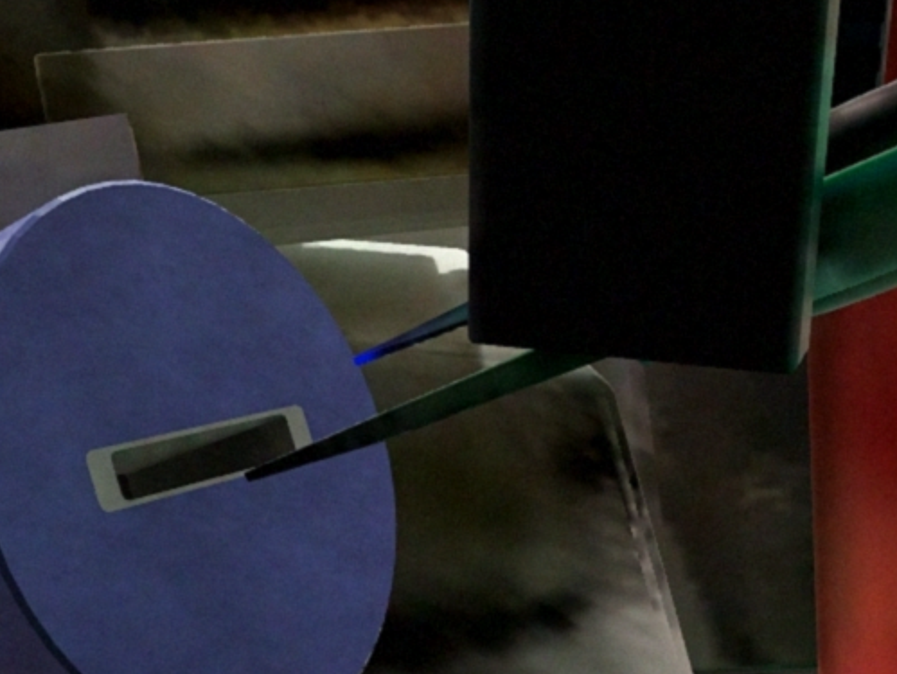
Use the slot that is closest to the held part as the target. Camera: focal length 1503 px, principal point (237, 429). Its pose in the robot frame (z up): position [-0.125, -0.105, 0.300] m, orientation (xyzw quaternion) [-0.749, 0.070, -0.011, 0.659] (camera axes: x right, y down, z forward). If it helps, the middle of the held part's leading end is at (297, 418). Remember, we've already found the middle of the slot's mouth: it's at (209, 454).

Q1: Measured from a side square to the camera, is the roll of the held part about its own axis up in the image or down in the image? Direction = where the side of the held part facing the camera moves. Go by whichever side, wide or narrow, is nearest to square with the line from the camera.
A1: down
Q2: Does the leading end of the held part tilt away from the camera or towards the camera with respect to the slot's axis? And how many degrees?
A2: towards, 6 degrees
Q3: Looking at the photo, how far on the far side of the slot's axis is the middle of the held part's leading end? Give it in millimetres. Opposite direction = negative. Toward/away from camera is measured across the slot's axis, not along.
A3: -4.4
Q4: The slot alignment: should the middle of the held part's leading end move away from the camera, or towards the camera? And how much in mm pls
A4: away, 4.4 mm
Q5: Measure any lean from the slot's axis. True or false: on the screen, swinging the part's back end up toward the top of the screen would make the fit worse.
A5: True
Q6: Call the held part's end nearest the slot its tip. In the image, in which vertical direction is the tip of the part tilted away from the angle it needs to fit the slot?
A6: Down
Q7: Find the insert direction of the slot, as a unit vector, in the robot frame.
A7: [-0.64, 0.71, -0.29]
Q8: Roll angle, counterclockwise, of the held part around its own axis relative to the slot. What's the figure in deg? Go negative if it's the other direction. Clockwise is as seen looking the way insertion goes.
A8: 21
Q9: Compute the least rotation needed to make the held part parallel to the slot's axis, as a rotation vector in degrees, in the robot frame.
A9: [3, 0, -5]
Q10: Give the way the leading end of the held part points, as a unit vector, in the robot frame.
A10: [-0.70, 0.63, -0.33]
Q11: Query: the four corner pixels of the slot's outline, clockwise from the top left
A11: (108, 452), (284, 412), (298, 456), (124, 502)
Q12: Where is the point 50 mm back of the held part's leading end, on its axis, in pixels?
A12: (780, 221)
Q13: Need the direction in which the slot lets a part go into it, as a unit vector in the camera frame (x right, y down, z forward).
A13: [-0.70, 0.26, 0.67]
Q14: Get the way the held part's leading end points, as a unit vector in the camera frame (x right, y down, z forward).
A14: [-0.75, 0.31, 0.59]
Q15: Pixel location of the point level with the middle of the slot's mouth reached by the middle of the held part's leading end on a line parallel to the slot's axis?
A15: (181, 461)
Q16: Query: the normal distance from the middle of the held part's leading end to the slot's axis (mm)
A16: 4.4 mm
